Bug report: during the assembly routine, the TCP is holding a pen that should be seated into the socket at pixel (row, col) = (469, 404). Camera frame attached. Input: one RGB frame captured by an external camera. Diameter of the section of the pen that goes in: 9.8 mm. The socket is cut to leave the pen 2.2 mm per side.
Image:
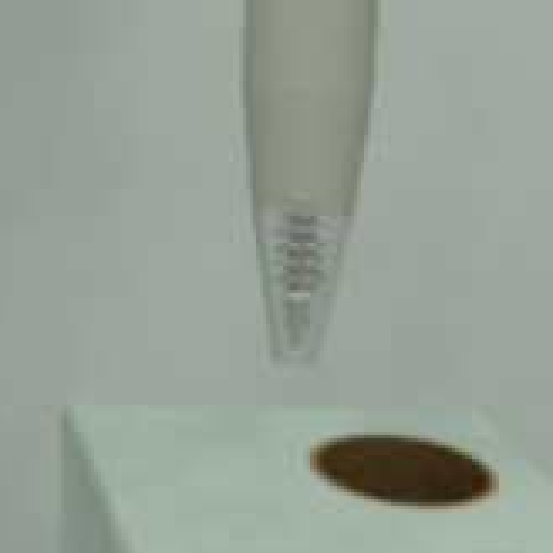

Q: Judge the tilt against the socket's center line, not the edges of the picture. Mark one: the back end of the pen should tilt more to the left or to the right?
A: right
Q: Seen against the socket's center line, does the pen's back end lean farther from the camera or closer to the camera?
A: Farther
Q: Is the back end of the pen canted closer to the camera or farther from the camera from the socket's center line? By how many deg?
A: 9.4° farther
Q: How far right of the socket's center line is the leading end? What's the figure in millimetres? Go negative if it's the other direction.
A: -9.7
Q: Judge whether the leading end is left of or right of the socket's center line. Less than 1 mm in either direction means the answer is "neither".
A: Left
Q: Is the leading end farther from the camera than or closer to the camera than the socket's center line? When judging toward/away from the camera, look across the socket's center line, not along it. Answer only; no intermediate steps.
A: Farther
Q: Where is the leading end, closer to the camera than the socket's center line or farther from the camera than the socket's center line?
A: Farther
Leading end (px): [295, 364]
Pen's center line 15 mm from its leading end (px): [304, 174]
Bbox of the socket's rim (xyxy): [318, 437, 488, 504]
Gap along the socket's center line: 6.8 mm
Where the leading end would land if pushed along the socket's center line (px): [288, 441]
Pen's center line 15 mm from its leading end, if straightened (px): [313, 179]
